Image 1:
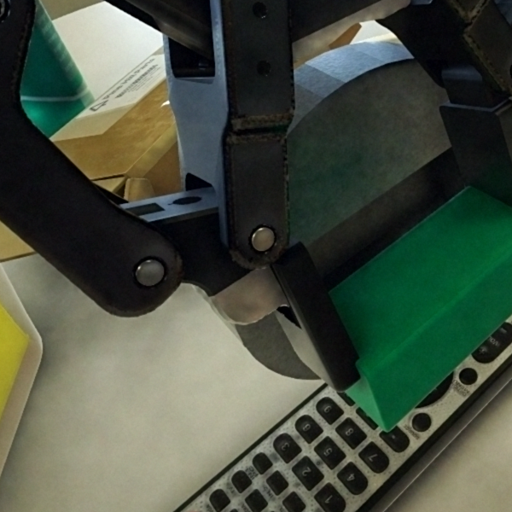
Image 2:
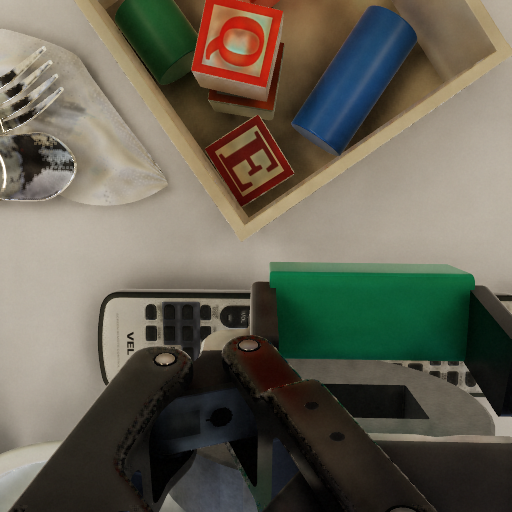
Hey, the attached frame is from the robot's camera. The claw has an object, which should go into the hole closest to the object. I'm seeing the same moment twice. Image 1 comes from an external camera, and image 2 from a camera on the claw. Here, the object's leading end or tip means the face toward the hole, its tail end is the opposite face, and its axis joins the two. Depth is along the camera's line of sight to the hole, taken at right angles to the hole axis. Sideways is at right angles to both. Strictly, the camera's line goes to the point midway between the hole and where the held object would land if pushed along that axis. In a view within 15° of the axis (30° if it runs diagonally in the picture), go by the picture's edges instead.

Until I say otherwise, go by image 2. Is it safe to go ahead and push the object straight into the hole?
No. Move the object 13 mm to the left and 3 mm further from the camera. Then slide it straight in.
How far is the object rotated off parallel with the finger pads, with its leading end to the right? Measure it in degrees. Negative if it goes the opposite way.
0
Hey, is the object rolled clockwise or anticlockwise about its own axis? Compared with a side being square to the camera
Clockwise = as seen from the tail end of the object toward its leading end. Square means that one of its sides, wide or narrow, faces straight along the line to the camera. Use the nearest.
Anticlockwise
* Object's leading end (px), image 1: [399, 272]
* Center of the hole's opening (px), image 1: [392, 229]
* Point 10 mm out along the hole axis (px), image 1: [413, 244]
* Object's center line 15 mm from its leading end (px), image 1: [437, 299]
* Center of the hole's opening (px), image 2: [320, 398]
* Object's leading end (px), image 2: [361, 349]
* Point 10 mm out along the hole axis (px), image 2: [321, 369]
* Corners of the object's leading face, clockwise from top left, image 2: [267, 337], [442, 340], [470, 363], [268, 360]
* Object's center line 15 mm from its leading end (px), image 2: [363, 303]
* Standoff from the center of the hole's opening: 18 mm
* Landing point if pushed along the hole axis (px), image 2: [359, 404]
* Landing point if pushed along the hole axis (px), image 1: [358, 242]
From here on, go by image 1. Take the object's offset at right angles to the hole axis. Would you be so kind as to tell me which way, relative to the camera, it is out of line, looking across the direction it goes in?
Toward the camera
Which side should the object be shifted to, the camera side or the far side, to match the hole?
The far side, 10 mm.
